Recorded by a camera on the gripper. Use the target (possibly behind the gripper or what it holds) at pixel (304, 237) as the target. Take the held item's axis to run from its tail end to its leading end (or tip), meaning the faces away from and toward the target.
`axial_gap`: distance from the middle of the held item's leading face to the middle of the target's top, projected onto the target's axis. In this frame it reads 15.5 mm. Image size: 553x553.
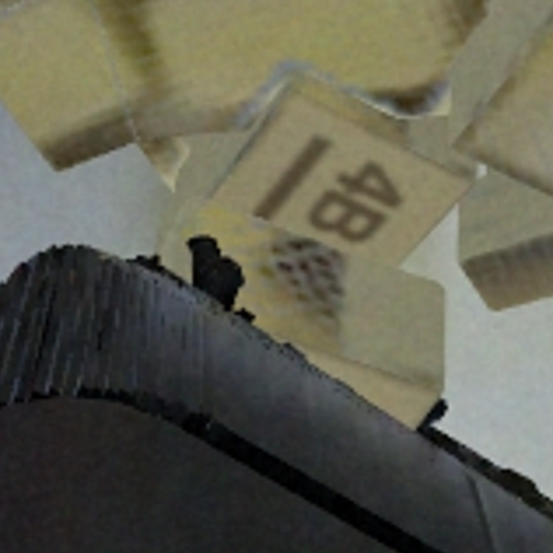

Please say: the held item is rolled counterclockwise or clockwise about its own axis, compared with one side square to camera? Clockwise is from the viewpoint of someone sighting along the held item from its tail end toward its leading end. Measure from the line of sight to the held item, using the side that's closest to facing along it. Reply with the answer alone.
Clockwise
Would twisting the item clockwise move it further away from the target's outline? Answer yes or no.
No
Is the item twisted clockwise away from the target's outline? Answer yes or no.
No
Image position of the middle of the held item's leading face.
(242, 363)
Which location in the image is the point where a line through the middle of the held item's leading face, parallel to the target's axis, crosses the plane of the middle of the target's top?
(262, 230)
